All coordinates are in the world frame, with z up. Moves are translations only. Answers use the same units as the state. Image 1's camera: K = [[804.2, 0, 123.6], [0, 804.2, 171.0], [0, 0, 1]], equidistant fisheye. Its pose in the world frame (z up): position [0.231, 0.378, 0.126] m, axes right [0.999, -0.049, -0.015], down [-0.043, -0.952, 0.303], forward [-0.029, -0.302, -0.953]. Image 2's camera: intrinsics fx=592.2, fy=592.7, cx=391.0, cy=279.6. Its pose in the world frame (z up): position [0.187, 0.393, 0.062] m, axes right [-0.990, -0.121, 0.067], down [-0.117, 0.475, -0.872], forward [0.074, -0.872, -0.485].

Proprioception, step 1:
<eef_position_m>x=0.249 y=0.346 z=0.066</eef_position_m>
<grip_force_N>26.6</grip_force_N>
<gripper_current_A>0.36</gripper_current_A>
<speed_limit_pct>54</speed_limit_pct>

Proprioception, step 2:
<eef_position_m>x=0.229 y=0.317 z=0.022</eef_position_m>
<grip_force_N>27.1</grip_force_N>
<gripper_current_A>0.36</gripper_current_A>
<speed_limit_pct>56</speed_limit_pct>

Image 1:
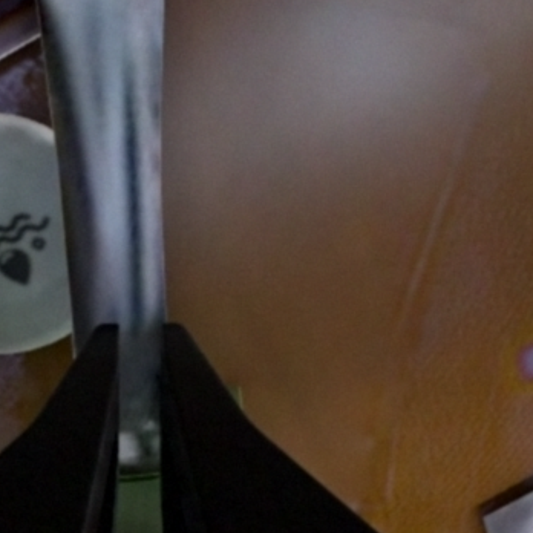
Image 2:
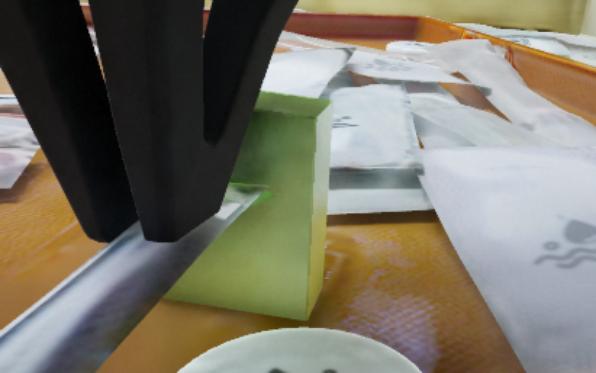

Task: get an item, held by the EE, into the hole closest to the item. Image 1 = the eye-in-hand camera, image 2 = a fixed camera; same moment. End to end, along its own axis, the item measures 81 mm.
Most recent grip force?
27.1 N

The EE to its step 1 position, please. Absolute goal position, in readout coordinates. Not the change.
x=0.249 y=0.346 z=0.066

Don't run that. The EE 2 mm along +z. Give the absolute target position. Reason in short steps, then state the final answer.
Now at x=0.229 y=0.317 z=0.022
Move by x=0.000 y=0.000 z=0.002
x: 0.229 + 0.000 = 0.229
y: 0.317 + 0.000 = 0.317
z: 0.022 + 0.002 = 0.024
=> x=0.229 y=0.317 z=0.024

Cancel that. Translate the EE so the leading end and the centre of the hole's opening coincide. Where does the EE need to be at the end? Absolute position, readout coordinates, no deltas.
x=0.229 y=0.317 z=0.020
